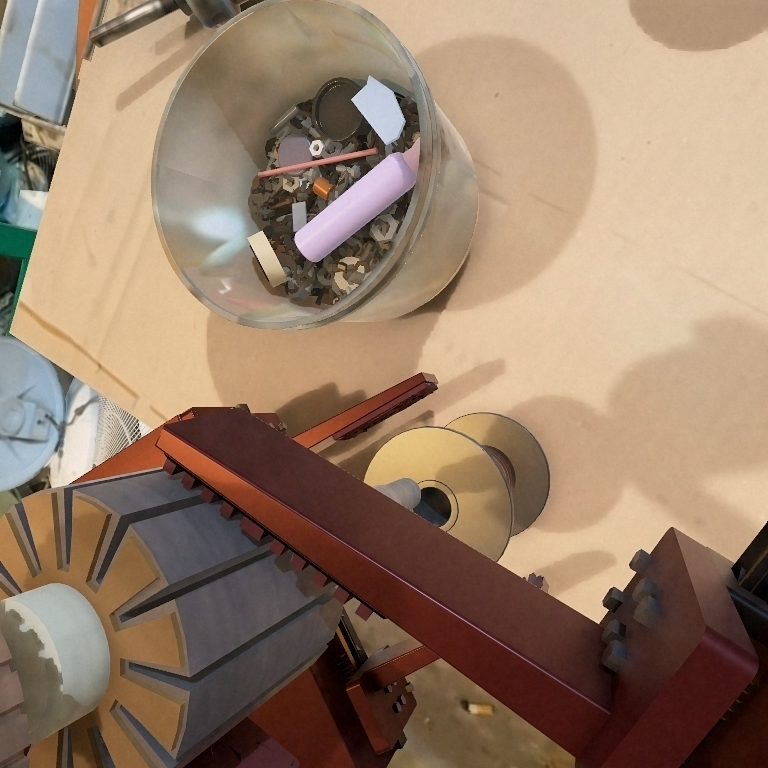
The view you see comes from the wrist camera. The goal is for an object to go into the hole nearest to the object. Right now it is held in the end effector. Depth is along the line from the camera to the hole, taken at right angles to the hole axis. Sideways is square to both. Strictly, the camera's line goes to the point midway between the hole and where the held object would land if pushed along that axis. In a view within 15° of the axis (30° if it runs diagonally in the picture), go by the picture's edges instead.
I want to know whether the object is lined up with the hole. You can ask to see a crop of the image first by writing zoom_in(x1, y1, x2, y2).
zoom_in(340, 410, 480, 550)
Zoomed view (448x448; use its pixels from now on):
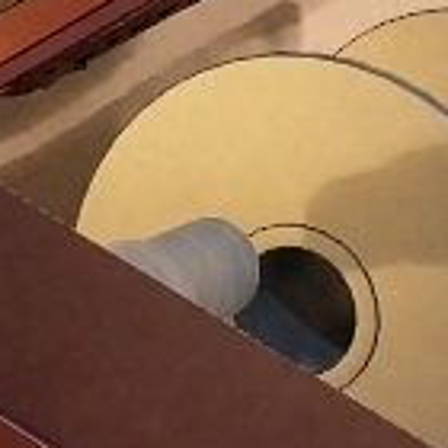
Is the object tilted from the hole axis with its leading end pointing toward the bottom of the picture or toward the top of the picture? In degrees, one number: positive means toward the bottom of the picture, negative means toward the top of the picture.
0.8
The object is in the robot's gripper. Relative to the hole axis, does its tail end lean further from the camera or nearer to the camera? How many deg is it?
further, 0.1 deg
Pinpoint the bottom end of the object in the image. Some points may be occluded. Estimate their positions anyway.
(217, 265)
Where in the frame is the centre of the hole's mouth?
(293, 312)
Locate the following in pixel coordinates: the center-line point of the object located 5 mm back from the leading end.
(196, 274)
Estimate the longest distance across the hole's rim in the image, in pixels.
132 px
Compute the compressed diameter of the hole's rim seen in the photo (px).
116 px
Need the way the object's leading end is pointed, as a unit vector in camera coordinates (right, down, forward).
[0.44, -0.03, 0.90]
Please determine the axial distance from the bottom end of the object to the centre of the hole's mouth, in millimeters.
16.1 mm
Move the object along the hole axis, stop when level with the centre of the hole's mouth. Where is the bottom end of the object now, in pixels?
(277, 235)
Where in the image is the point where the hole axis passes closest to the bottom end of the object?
(234, 347)
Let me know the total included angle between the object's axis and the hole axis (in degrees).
0.8 deg
